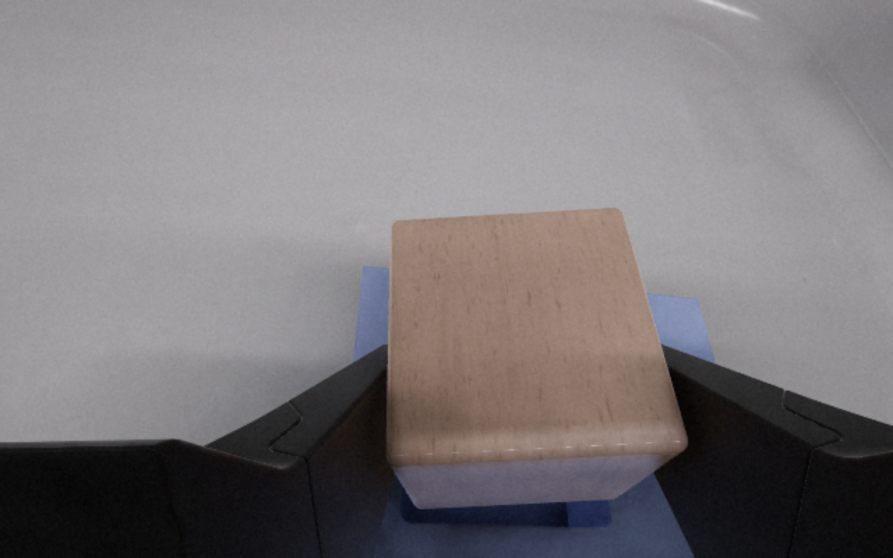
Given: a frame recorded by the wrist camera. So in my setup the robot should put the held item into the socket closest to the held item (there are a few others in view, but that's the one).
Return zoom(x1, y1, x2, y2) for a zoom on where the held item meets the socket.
zoom(230, 98, 690, 558)
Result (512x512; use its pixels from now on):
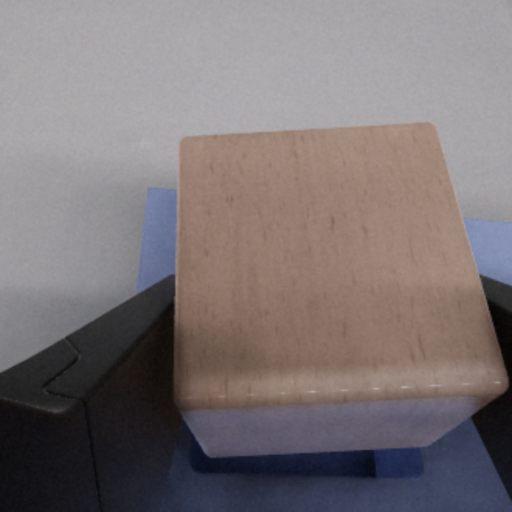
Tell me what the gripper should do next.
Swing the held item's top 12.1° right, pivoting on its lower end. Twist it 2.8° clockwise, as seen from its top. Then guide it straight in.
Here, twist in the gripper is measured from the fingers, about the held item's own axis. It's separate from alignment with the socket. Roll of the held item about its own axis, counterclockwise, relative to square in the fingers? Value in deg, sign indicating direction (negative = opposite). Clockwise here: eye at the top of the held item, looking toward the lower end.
1.9
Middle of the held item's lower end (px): (306,339)
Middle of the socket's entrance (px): (304,352)
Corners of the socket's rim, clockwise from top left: (200,242), (394,258), (425,479), (189,472)
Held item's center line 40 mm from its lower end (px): (319,258)
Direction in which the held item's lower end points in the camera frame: [0.04, 0.53, 0.85]
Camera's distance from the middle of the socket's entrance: 13.6 cm
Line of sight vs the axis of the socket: 22.6°
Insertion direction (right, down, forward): [-0.17, 0.51, 0.85]
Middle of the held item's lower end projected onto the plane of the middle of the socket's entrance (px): (298,348)
